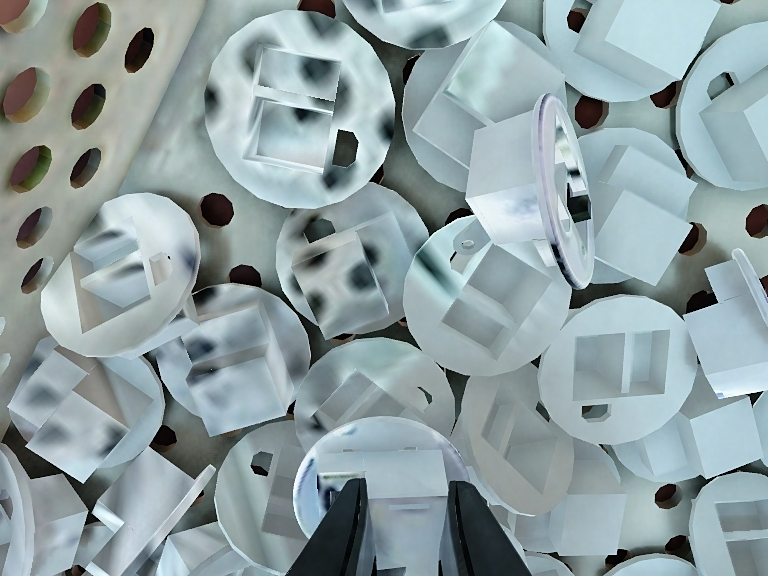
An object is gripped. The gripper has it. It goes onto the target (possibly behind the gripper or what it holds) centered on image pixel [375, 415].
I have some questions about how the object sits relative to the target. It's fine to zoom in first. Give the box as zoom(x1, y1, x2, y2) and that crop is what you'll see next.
zoom(190, 206, 560, 576)
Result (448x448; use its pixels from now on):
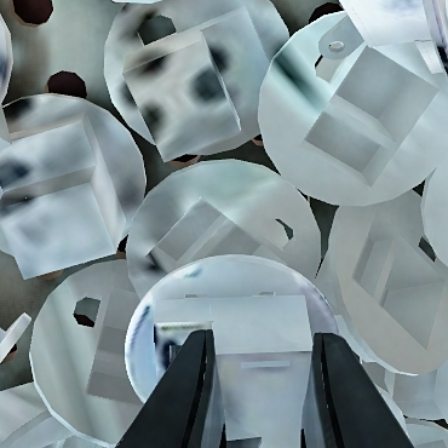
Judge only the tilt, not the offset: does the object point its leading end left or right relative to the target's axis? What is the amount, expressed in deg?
2 degrees right
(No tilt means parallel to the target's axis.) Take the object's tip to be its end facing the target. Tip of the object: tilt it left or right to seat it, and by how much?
Left by 2°
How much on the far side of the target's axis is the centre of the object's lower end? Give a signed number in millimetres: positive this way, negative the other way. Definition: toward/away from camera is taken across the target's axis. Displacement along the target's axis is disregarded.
10.0
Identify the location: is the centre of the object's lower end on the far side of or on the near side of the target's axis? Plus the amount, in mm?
10.0 mm to the far side
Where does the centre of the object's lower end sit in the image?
(232, 344)
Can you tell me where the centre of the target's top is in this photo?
(224, 254)
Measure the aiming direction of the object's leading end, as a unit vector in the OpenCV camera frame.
[-0.03, -0.27, 0.96]
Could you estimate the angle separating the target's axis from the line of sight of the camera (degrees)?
29
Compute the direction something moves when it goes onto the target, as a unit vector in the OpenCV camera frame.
[-0.06, -0.27, 0.96]
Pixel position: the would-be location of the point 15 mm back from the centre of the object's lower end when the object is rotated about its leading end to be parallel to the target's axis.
(239, 412)
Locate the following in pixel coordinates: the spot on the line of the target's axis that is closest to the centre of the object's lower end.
(227, 288)
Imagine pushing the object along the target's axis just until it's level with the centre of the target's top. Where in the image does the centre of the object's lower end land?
(229, 305)
